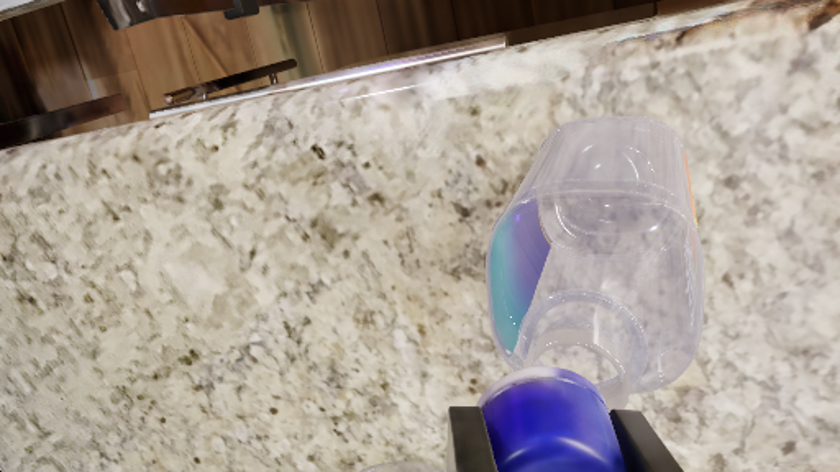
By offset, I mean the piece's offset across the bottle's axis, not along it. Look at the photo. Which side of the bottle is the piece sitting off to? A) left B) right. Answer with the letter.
A
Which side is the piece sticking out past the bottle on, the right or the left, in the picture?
left
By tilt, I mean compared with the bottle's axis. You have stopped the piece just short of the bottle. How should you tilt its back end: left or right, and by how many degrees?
Left, 17°
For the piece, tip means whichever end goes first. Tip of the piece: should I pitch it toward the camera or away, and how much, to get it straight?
Away, 4°
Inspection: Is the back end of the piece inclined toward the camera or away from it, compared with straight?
The back end is inclined 4° away from the camera.
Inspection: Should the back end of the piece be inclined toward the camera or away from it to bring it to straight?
The back end should be inclined 4° toward the camera.
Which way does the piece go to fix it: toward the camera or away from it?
Toward the camera, 4.9 mm.
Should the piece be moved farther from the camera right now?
No
